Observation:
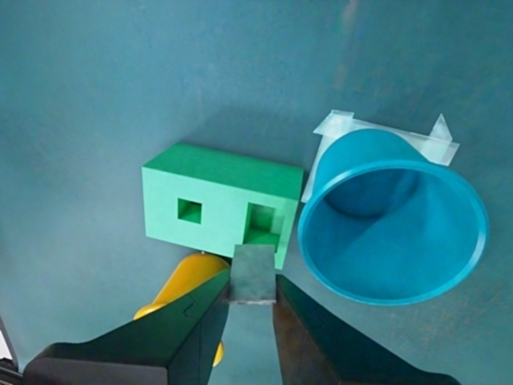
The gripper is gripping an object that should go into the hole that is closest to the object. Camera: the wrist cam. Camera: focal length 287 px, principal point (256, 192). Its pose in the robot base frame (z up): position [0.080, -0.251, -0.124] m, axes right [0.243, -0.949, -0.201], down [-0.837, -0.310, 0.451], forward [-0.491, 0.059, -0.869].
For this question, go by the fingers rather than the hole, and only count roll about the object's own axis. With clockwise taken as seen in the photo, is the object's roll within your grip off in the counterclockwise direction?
Yes
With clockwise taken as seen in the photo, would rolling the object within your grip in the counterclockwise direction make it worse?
Yes
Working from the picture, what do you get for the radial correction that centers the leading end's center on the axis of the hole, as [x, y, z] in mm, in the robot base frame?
[8.0, 1.8, 0.0]
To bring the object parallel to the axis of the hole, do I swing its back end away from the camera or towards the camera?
towards
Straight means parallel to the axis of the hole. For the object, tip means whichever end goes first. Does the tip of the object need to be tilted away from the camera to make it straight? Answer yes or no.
yes
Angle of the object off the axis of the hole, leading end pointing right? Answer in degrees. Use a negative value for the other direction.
-11
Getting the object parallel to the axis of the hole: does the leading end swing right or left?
right
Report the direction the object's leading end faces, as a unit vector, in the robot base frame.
[0.07, 0.19, -0.98]
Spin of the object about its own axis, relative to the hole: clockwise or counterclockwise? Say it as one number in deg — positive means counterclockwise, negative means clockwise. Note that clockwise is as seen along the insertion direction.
8
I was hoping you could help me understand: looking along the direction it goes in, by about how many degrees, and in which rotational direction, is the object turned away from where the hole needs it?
8° counterclockwise
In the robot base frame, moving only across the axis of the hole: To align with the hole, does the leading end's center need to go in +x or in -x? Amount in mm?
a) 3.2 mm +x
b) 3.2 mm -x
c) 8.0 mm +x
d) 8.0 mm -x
c
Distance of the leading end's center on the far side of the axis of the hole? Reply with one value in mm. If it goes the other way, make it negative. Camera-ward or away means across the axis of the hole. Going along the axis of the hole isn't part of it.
8.0
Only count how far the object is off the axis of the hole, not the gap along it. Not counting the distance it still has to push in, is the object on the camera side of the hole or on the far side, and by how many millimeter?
On the far side, 8.0 mm.
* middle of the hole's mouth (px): (262, 228)
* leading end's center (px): (255, 264)
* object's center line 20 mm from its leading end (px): (253, 299)
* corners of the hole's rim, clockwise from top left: (248, 201), (286, 210), (276, 253), (241, 245)
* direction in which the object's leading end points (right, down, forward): [0.04, -0.56, 0.83]
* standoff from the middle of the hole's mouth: 18.9 mm
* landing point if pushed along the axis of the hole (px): (262, 241)
